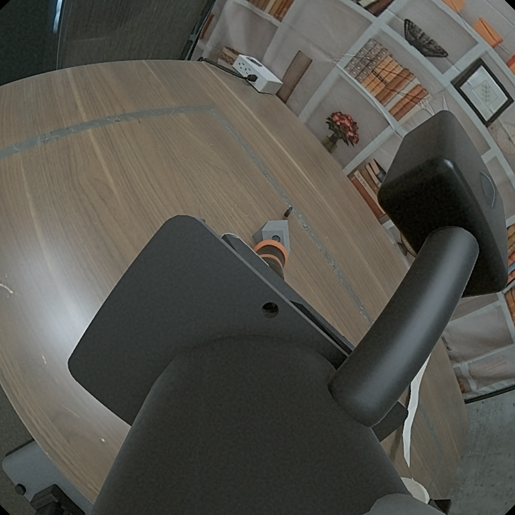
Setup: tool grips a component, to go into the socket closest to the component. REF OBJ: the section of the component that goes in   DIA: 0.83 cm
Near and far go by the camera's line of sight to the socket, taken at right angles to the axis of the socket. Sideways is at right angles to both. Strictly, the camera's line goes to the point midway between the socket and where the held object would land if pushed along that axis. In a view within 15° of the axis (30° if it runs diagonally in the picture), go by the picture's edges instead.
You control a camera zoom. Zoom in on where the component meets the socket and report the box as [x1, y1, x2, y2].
[230, 200, 330, 300]
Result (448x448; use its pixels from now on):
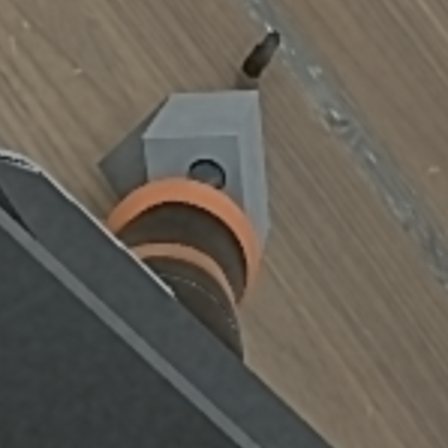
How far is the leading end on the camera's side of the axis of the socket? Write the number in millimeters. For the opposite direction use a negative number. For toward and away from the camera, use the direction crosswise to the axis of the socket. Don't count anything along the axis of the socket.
0.1
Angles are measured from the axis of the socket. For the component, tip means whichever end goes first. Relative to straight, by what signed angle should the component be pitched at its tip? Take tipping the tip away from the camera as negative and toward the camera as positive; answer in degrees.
+5°
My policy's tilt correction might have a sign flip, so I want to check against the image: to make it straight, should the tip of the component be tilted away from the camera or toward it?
The tip should be tilted toward the camera.
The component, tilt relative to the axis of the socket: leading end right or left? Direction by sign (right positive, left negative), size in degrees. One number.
-2
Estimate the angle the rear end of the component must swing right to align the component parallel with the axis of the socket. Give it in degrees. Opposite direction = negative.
-2
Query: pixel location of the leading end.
[206, 178]
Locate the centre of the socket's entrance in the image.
[206, 177]
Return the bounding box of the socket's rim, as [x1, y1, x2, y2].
[187, 159, 225, 195]
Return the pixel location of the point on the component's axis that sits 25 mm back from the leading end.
[194, 212]
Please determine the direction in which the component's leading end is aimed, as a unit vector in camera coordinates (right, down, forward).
[0.18, -0.37, 0.91]
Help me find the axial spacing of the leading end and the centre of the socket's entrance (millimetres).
1.1
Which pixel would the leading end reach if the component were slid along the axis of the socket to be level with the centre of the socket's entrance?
[207, 177]
